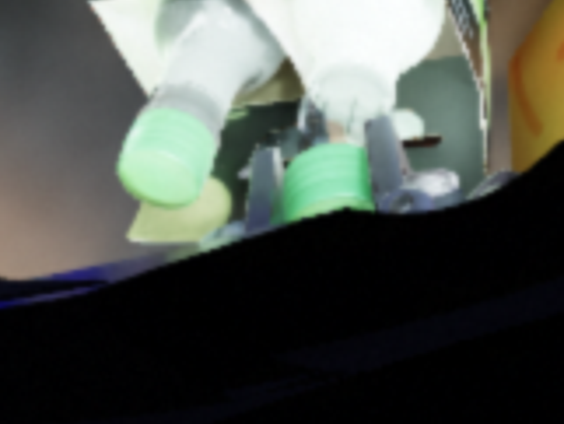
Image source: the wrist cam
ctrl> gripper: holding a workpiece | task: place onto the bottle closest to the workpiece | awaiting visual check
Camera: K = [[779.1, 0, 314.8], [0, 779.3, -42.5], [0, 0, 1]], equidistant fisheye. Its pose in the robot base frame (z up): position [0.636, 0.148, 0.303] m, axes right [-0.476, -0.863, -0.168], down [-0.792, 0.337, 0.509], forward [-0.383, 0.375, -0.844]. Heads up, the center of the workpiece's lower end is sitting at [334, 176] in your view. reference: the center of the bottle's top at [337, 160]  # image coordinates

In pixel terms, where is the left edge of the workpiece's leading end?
[283, 173]

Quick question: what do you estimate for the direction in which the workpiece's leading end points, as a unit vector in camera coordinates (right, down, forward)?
[-0.05, -0.52, 0.86]

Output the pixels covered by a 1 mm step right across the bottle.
4.0

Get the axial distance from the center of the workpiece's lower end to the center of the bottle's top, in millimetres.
3.0 mm

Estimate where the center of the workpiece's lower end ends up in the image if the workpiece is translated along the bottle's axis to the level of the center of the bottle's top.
[336, 167]

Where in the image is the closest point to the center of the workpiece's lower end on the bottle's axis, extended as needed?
[336, 169]

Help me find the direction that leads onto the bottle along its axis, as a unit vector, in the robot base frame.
[0.00, 0.00, -1.00]

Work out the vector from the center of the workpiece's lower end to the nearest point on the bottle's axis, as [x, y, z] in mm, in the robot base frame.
[2.2, -1.6, 0.0]

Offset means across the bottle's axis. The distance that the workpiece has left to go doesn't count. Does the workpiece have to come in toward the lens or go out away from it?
in

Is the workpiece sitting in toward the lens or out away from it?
out

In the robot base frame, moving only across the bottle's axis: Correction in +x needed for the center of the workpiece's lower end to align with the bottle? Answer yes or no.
Yes

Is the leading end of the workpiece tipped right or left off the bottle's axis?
Left

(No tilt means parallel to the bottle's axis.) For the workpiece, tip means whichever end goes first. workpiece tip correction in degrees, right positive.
12

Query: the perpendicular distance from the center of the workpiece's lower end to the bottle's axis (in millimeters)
2.7 mm
